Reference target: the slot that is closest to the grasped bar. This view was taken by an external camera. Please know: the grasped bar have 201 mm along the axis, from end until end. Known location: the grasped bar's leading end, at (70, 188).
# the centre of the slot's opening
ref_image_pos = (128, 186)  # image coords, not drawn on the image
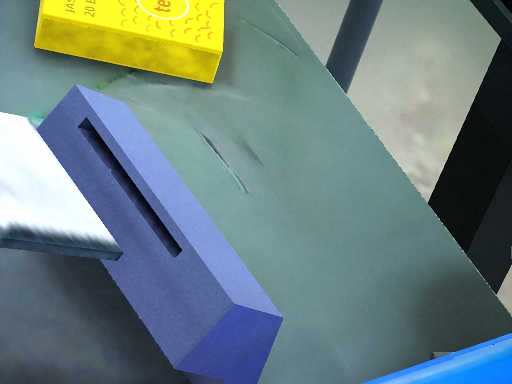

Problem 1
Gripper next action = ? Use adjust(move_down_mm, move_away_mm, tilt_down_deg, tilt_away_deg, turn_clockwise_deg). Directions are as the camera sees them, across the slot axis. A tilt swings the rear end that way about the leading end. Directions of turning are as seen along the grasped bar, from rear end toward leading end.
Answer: adjust(-7.7, -11.5, -7, -2, 0)
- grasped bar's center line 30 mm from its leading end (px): (16, 179)
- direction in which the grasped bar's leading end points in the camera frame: [0.61, 0.11, 0.78]
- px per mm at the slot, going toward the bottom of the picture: 2.5
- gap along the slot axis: 20 mm
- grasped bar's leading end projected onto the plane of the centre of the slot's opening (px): (101, 198)
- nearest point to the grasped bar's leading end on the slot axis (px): (98, 176)
